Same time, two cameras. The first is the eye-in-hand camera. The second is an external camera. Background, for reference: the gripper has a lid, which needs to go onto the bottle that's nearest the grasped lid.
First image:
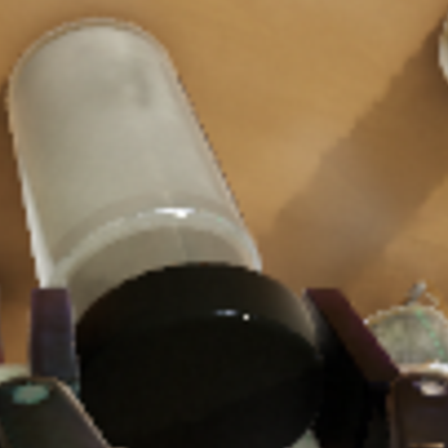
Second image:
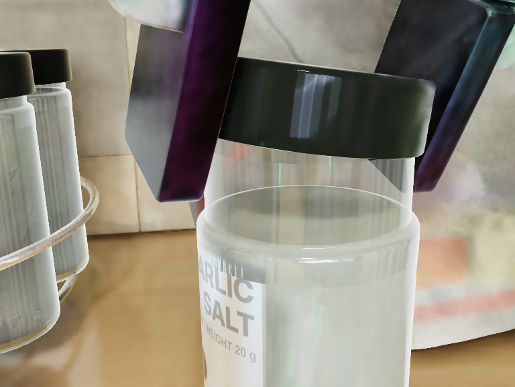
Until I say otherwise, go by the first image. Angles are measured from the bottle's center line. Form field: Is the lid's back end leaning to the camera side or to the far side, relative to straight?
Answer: The back end leans 4° to the camera side.
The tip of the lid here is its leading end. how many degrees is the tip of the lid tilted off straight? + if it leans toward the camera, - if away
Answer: -4°
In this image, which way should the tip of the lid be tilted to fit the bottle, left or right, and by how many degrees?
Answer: Left, 7 degrees
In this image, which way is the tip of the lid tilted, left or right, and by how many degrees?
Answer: Right, 7 degrees
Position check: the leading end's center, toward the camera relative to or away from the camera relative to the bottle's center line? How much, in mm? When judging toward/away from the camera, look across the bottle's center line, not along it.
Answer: Toward, 0.2 mm
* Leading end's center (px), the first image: [191, 356]
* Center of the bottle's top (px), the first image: [156, 300]
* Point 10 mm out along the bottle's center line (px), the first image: [167, 339]
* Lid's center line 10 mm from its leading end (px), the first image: [197, 398]
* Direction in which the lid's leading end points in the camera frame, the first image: [0.03, -0.67, 0.75]
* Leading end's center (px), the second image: [297, 133]
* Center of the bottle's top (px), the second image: [306, 210]
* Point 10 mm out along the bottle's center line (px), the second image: [307, 160]
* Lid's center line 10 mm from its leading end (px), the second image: [305, 78]
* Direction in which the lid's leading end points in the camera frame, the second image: [-0.12, 0.96, 0.24]
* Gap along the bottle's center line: 15.7 mm
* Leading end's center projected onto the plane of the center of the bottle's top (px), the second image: [296, 214]
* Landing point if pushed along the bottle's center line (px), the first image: [172, 295]
